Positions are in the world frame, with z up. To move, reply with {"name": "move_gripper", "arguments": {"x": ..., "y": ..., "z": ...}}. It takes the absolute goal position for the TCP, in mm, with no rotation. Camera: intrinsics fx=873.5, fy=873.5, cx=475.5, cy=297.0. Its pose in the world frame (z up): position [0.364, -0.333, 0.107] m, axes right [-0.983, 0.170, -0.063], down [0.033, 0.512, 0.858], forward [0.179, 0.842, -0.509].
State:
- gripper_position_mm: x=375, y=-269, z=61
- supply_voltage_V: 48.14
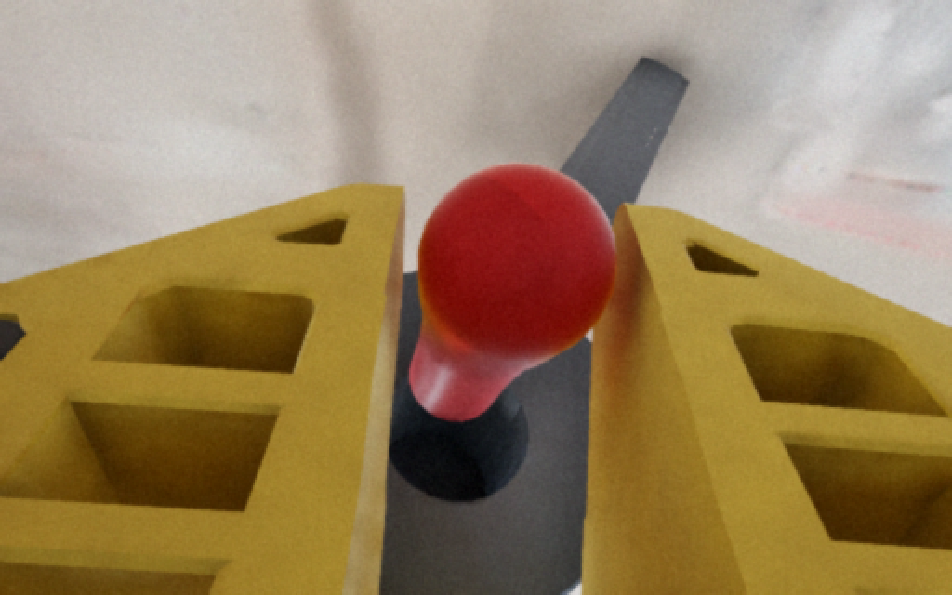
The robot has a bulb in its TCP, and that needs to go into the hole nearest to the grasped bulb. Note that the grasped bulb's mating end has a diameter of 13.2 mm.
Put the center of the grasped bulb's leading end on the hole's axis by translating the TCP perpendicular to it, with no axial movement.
{"name": "move_gripper", "arguments": {"x": 374, "y": -268, "z": 65}}
